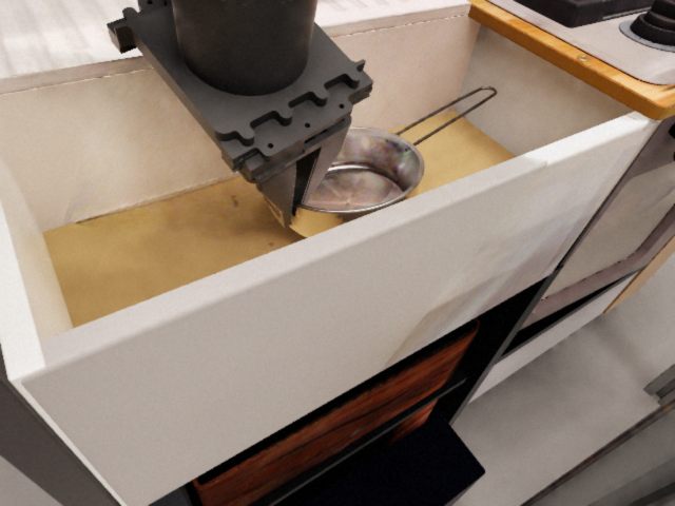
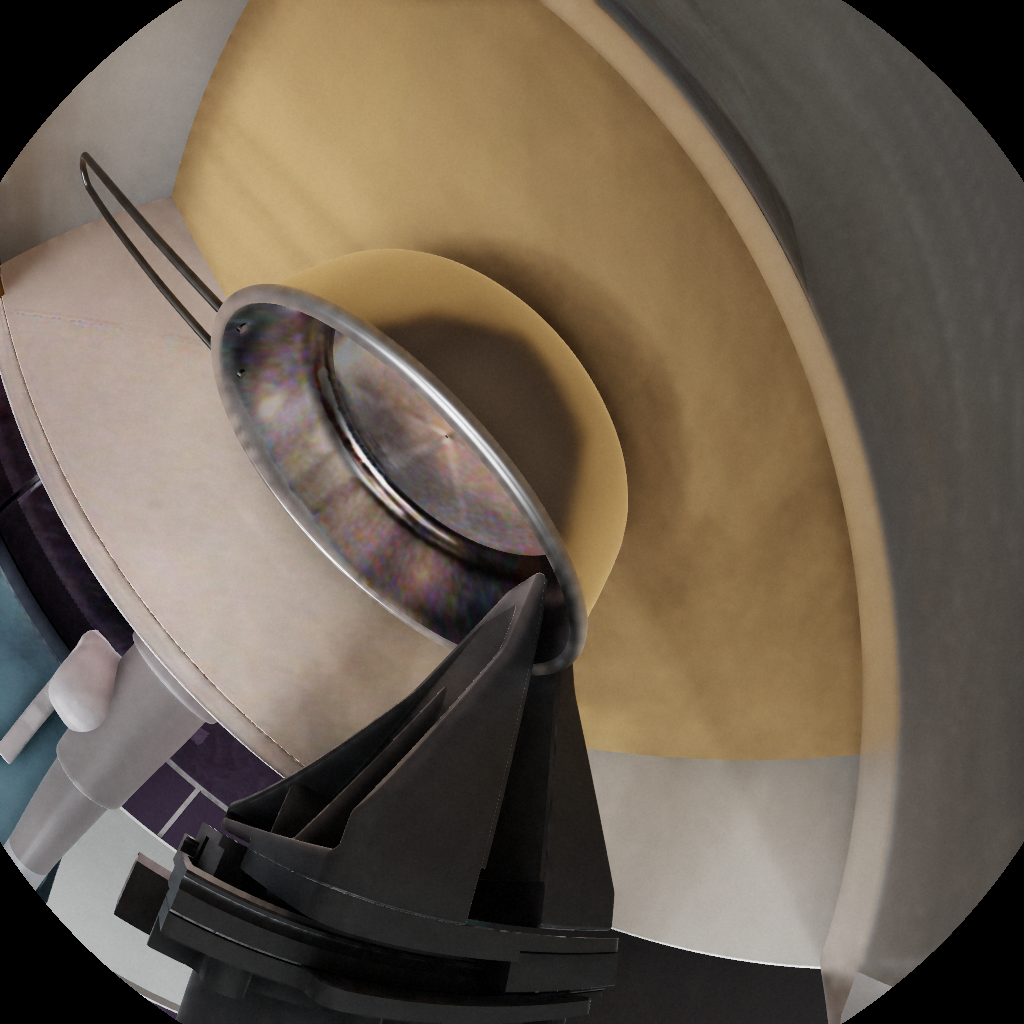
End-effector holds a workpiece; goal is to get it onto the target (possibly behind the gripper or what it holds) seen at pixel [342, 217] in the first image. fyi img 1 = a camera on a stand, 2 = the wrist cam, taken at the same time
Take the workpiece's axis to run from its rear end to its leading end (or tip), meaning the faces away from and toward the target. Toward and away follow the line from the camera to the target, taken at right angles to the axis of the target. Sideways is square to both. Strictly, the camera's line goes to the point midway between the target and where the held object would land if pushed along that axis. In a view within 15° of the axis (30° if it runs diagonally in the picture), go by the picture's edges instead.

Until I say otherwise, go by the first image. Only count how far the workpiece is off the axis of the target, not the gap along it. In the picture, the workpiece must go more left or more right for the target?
More left
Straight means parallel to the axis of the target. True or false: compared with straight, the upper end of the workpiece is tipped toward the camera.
False
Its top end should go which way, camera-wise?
Toward the camera.
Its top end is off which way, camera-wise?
Away from the camera.
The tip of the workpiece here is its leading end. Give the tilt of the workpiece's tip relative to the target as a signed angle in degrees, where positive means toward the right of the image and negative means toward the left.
+9°
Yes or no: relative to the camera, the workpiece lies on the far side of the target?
Yes
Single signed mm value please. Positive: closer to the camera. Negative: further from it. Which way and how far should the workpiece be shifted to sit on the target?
1.8
